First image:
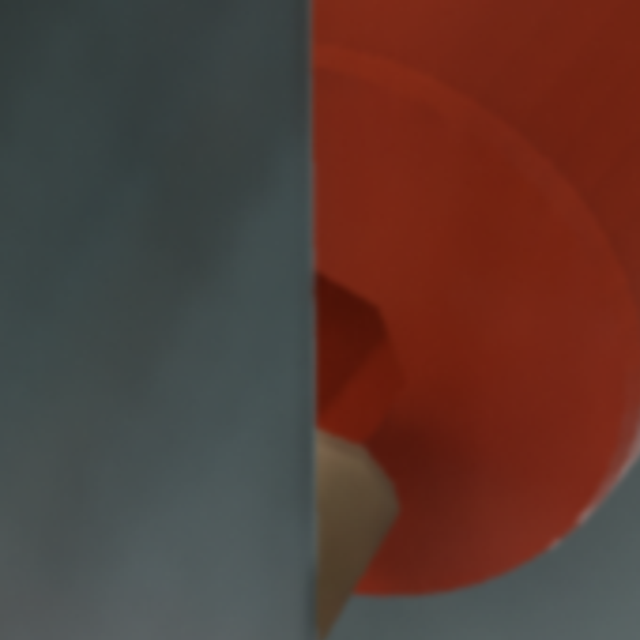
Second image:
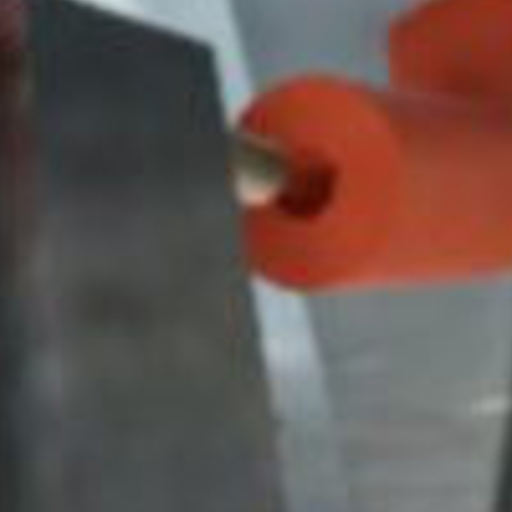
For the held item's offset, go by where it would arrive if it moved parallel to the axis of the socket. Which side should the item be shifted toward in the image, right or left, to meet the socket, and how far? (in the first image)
Left, 2.9 mm
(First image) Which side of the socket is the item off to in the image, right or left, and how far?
Right, 2.9 mm
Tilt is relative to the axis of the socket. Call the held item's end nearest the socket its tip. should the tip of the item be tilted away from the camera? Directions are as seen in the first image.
yes
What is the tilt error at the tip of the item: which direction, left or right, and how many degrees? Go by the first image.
Left, 11°
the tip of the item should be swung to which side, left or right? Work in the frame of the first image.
right
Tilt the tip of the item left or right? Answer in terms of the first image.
Right
